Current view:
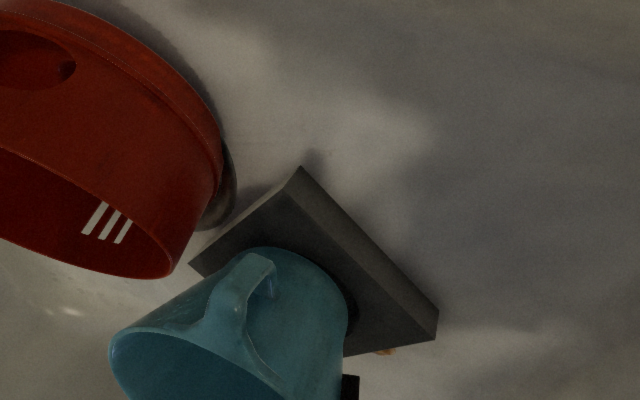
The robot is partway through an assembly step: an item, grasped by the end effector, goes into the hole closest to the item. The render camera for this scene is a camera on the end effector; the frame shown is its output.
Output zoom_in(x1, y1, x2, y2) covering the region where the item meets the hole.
zoom_in(140, 140, 400, 400)
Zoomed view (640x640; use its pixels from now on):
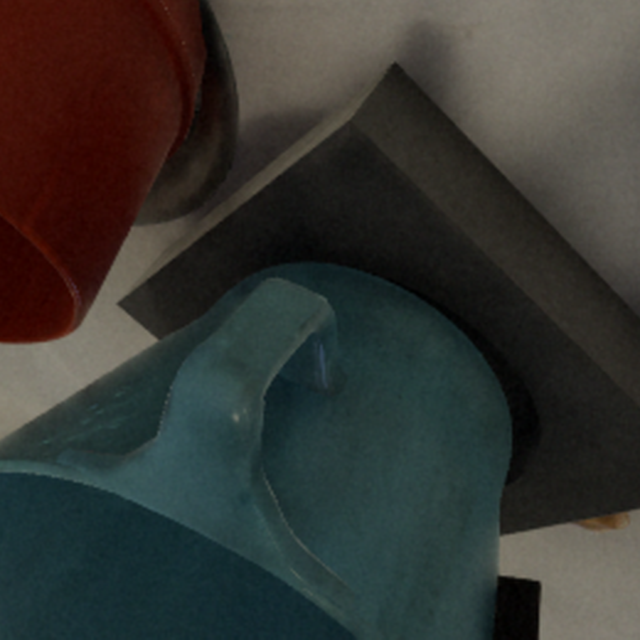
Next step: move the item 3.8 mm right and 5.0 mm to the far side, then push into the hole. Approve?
Not yet. Tilt the item's tail end 6° to the far side, pivoting on its leading end. Then make that move, and push it straight in.
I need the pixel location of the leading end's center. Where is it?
(362, 384)
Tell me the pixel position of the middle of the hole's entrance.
(380, 388)
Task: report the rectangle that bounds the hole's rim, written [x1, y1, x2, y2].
[235, 264, 540, 493]
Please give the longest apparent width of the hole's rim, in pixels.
336 px
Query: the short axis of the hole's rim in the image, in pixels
182 px
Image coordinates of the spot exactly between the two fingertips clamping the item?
(483, 609)
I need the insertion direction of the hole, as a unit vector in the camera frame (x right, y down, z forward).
[0.36, -0.58, 0.73]
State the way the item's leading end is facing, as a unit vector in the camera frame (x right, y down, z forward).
[0.35, -0.50, 0.79]
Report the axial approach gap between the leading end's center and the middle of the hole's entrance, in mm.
4.3 mm
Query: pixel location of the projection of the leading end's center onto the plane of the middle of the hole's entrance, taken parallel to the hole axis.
(371, 368)
